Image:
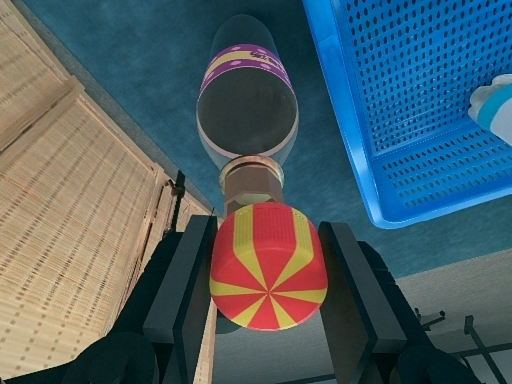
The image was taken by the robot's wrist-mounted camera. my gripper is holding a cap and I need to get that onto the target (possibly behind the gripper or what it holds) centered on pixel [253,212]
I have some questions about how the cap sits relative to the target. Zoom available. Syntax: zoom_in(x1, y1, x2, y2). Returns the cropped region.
zoom_in(110, 90, 390, 370)
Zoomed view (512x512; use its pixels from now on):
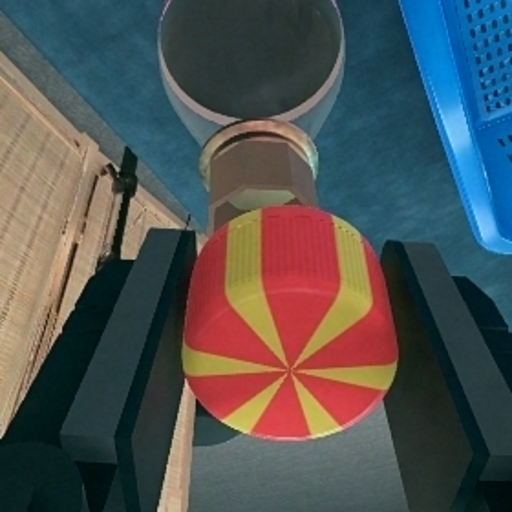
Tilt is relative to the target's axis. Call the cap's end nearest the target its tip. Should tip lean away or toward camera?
toward
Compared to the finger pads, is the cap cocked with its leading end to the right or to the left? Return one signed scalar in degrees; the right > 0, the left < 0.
0
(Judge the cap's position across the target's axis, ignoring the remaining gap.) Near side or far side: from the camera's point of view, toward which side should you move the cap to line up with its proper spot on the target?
Far side
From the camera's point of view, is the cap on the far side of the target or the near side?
The near side
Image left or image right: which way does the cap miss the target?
Image right
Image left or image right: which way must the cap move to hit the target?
Image left
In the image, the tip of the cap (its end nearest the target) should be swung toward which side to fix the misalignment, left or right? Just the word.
left
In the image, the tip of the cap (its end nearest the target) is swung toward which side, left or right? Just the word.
right
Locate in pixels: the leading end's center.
(286, 288)
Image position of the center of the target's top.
(262, 224)
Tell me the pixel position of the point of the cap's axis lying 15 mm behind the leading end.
(289, 354)
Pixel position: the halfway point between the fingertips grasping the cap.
(286, 304)
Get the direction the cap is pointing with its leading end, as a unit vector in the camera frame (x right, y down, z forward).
[0.01, -0.41, 0.91]
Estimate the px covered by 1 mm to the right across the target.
4.4
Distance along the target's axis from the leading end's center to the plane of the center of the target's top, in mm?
26.2 mm
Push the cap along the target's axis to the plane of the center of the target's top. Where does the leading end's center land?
(276, 181)
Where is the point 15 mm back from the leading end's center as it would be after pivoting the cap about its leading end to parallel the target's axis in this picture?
(294, 376)
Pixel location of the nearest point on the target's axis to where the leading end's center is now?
(268, 329)
